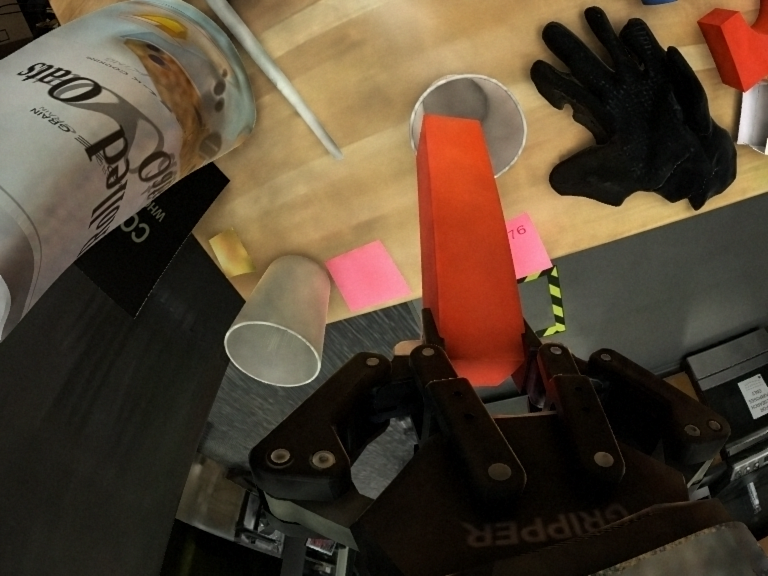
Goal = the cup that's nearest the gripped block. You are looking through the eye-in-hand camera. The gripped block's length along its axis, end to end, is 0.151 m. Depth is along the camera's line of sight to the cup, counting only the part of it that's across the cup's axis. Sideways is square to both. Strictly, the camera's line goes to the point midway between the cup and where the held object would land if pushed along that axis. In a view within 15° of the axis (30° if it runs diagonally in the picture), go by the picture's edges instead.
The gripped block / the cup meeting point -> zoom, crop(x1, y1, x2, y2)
crop(350, 0, 730, 380)
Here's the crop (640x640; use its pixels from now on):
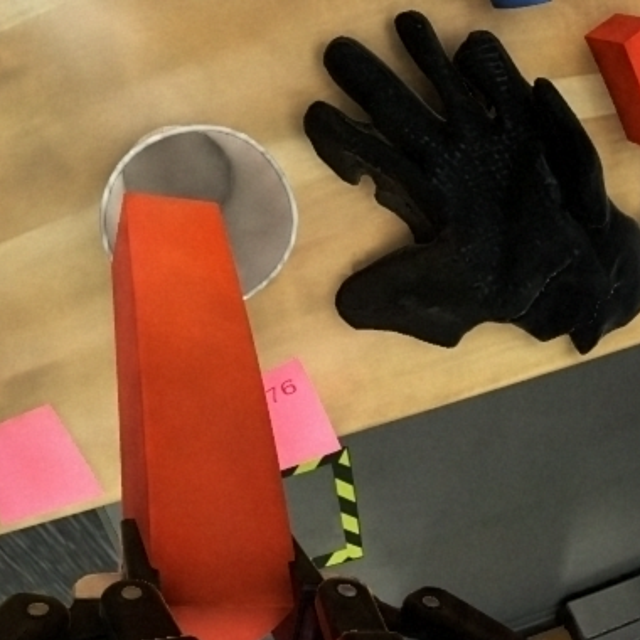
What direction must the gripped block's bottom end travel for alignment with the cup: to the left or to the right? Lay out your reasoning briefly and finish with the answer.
Leading end at (162, 235), cup at (201, 223)
Gap along the axis ≈ 8.3 mm
Pushed straight in, it lands at (161, 228)
Its miss has a component of 39.5 px to the left
Scale that way ≈ 2.52 px/mm
Offset = 39.5 / 2.52 = 15.7 mm
Answer: right
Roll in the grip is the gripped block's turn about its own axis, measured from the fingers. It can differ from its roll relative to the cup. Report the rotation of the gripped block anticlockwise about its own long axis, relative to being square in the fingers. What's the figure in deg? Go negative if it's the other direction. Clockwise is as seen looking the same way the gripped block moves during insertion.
-5
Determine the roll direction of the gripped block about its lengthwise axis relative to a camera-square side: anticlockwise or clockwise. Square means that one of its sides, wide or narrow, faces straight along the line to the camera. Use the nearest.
clockwise
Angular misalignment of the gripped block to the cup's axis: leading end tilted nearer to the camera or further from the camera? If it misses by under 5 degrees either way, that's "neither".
nearer
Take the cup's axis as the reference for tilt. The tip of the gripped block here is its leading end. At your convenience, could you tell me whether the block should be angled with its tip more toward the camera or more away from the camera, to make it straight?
Away
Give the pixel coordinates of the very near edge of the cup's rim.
(166, 135)
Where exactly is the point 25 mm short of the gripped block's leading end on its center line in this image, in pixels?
(169, 277)
